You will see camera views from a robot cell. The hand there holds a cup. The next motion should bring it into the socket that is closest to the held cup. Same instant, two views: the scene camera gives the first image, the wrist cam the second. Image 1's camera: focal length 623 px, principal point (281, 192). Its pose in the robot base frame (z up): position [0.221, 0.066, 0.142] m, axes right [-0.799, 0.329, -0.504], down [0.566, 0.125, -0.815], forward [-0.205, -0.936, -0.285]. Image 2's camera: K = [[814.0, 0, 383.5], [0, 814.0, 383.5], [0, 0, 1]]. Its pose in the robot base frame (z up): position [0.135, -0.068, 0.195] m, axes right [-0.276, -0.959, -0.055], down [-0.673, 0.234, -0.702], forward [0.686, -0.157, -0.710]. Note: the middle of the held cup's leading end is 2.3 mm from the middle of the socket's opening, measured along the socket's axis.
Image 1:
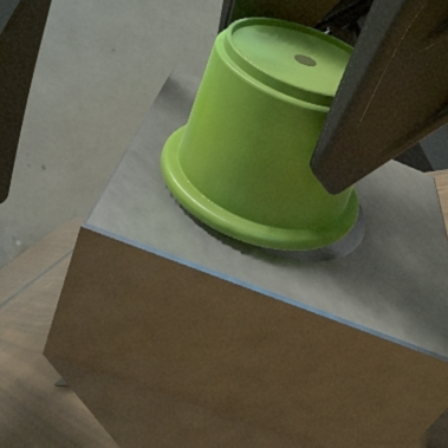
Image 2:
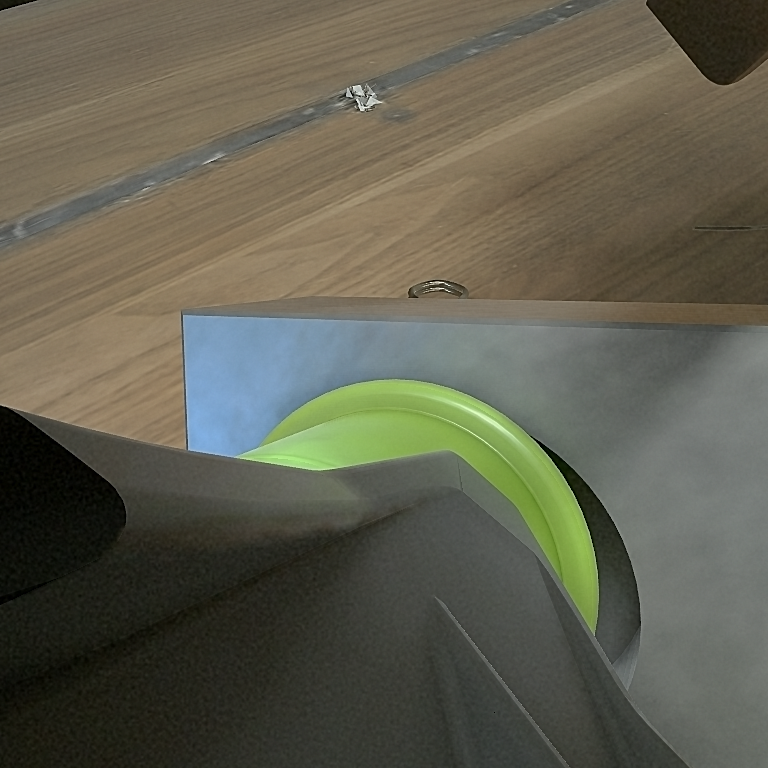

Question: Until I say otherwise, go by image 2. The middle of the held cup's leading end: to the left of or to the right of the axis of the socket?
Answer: left
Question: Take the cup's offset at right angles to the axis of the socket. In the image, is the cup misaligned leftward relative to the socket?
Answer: Yes
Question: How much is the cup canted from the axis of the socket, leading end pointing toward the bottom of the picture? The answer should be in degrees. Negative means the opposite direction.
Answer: 5
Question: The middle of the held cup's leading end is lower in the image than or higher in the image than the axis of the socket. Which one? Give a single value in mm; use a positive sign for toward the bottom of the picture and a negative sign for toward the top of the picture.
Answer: -4.0
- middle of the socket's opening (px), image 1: (273, 186)
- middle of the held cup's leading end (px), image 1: (261, 182)
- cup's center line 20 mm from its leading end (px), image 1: (285, 114)
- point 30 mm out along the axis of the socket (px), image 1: (323, 89)
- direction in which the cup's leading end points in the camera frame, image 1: [-0.31, 0.78, 0.54]
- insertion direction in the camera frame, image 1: [-0.39, 0.75, 0.54]
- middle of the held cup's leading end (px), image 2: (400, 572)
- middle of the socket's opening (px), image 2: (433, 599)
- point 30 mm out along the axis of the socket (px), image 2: (336, 717)
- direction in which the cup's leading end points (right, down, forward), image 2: [0.37, -0.06, 0.93]
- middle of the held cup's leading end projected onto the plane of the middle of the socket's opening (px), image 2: (406, 566)
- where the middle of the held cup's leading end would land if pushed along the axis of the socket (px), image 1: (257, 189)
